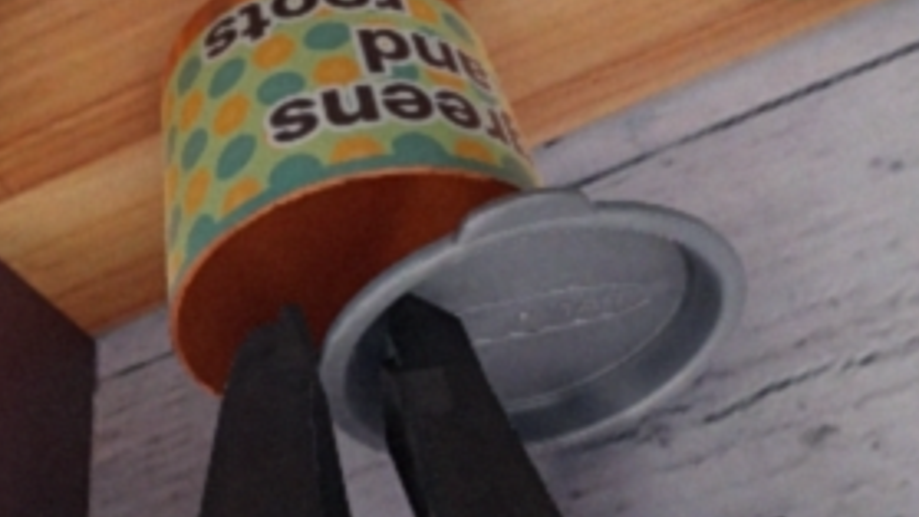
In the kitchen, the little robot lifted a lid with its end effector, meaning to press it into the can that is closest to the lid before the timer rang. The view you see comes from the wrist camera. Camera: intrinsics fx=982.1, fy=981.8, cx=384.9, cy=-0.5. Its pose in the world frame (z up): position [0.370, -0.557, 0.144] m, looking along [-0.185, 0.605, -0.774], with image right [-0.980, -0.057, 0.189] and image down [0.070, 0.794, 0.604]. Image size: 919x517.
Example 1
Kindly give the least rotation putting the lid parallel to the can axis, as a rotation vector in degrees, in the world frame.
[1, -1, 0]
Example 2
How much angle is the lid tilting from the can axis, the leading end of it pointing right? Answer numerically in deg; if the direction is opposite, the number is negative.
1.3
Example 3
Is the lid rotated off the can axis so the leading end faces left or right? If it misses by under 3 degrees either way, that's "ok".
ok
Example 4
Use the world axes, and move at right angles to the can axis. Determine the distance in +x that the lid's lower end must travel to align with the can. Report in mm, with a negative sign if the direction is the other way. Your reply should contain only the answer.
21.9
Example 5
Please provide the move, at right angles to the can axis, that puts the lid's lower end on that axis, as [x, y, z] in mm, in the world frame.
[21.9, 2.0, 0.0]
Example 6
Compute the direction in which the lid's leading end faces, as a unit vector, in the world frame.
[-0.02, -0.03, -1.00]
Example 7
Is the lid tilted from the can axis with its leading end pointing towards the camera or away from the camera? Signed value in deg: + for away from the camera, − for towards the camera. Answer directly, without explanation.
-1.2
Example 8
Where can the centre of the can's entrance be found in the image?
[376, 309]
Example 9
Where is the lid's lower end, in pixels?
[523, 314]
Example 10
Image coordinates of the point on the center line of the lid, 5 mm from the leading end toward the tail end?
[532, 343]
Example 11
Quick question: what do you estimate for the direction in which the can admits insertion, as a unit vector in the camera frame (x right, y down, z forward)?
[-0.19, -0.60, 0.77]
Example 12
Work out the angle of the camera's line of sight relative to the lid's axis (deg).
59.6 degrees
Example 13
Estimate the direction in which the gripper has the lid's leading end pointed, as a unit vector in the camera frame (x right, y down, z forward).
[-0.17, -0.63, 0.76]
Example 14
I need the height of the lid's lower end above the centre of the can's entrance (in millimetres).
5.6 mm
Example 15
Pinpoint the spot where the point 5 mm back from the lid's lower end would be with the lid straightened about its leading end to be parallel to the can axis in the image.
[533, 342]
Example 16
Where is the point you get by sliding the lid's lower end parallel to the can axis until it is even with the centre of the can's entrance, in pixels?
[513, 283]
